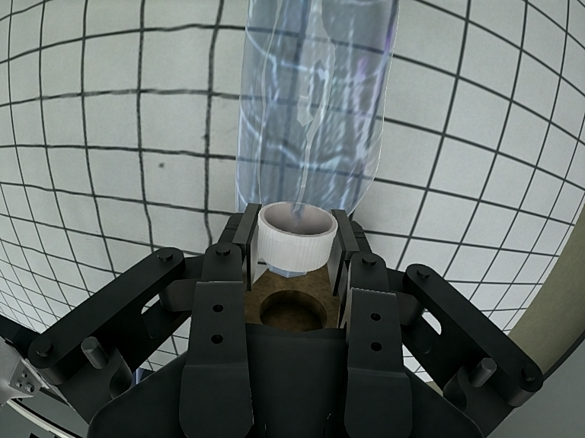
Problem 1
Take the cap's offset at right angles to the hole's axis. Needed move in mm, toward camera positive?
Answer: 10 mm
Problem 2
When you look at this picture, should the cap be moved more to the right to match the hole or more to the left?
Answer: right
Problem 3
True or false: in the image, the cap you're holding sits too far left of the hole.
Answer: True
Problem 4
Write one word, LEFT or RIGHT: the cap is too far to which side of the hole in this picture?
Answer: LEFT
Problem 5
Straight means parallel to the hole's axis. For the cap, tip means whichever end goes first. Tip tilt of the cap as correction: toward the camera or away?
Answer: As correction, the tip should be tilted 4° away from the camera.
